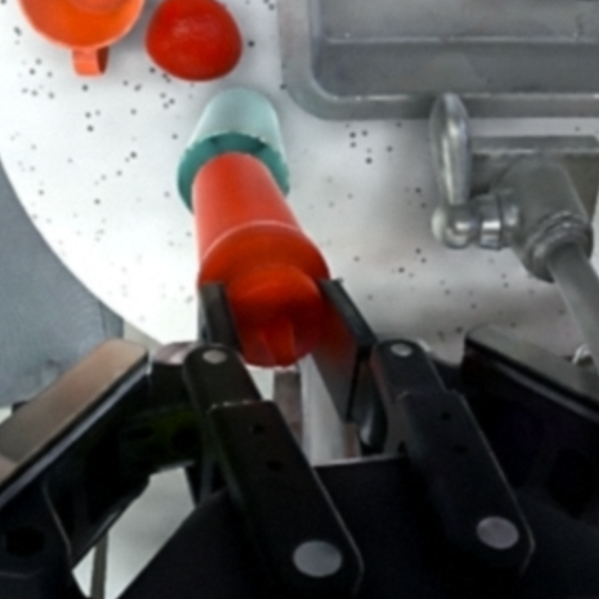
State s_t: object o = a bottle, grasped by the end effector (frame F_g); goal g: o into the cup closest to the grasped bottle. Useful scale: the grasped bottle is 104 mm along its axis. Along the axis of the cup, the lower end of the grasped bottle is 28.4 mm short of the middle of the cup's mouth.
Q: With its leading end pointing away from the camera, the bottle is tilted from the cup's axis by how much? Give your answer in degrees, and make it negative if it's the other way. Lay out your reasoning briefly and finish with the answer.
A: Leading end at (232, 190)
50 mm back along its center line: (252, 253)
If it were straight, that would be at (223, 267)
The difference has a component of 15.6 px toward the camera
At about 2.68 px/mm, that's 15.6 / 2.68 = 5.8 mm
Its tail end leans asin(5.8 / 50) = 7° that way, so its leading end points away from the camera
Answer: 7
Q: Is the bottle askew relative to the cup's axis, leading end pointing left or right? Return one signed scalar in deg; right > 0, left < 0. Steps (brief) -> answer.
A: Leading end at (232, 190)
50 mm back along its center line: (252, 253)
If it were straight, that would be at (223, 267)
The difference has a component of 27.5 px right
At about 3.24 px/mm, that's 27.5 / 3.24 = 8.5 mm
Its tail end leans asin(8.5 / 50) = 10° that way, so its leading end points left
Answer: -10
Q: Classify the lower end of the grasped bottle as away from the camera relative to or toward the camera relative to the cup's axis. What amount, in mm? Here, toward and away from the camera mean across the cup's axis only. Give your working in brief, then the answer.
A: Leading end at (232, 190), cup at (232, 182)
Gap along the axis ≈ 28.4 mm
Pushed straight in, it lands at (236, 158)
Its miss has a component of 25.1 px toward the camera
Scale that way ≈ 2.14 px/mm
Offset = 25.1 / 2.14 = 11.7 mm
Answer: Toward, 11.7 mm
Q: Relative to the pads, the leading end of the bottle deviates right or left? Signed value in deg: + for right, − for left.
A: 0
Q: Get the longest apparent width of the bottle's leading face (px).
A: 82 px
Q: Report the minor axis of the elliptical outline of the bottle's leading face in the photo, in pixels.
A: 75 px
